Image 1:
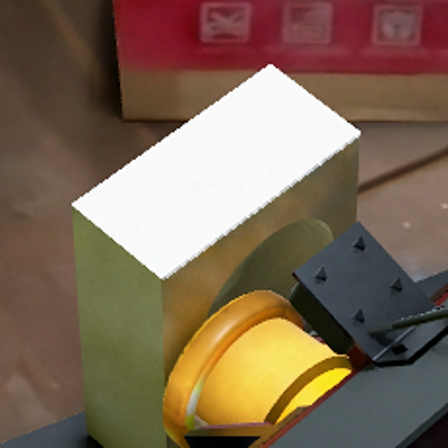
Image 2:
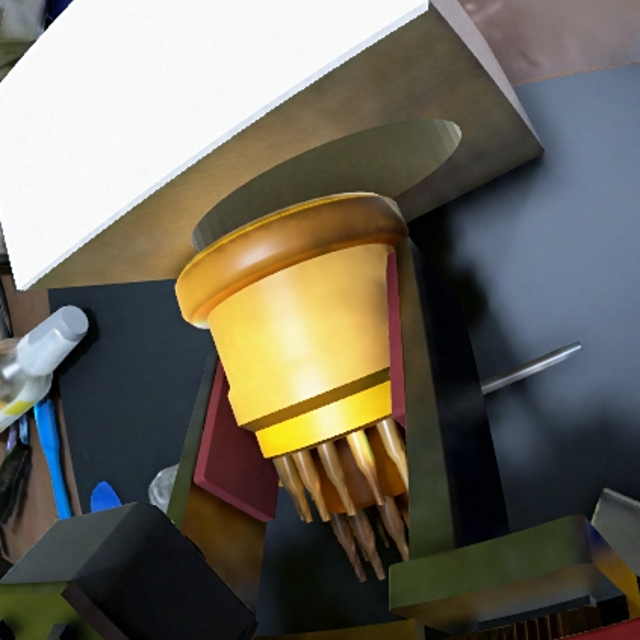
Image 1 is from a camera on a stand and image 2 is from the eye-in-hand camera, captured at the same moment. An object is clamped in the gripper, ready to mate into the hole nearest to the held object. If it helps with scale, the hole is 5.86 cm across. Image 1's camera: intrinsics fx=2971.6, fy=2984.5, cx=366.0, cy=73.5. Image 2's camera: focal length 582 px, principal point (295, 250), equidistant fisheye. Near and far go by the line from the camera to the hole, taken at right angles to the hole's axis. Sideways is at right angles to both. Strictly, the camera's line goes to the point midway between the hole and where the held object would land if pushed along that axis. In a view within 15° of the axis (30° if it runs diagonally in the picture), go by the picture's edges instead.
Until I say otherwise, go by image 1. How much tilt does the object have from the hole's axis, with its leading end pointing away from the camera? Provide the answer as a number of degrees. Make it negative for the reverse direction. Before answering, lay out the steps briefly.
If it were straight, the object would be seen about 64° from end-on
It's seen about 61° from end-on
Its rear end leans 64 - 61 = 3° closer to the camera, so its leading end points farther from the camera
Answer: 3
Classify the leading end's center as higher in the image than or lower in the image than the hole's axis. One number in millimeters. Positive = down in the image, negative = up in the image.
25.4
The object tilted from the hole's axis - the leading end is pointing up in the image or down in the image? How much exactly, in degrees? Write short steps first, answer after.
Leading end at (222, 364)
20 mm back along its center line: (268, 398)
If it were straight, that would be at (266, 401)
The difference has a component of 3.6 px up in the image
At about 3.24 px/mm, that's 3.6 / 3.24 = 1.1 mm
Its rear end leans asin(1.1 / 20) = 3° that way, so its leading end points down in the image
Answer: 3° down
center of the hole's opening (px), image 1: (267, 297)
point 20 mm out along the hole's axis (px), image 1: (312, 333)
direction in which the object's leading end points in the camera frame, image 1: [-0.73, -0.47, 0.49]
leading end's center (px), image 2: (285, 246)
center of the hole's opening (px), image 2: (329, 194)
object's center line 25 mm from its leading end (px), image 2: (324, 344)
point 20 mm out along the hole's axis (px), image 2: (367, 286)
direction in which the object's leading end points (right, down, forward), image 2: [-0.35, -0.90, 0.26]
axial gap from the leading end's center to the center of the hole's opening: 1.8 mm
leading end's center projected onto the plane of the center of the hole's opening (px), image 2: (282, 239)
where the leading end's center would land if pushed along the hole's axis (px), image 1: (218, 361)
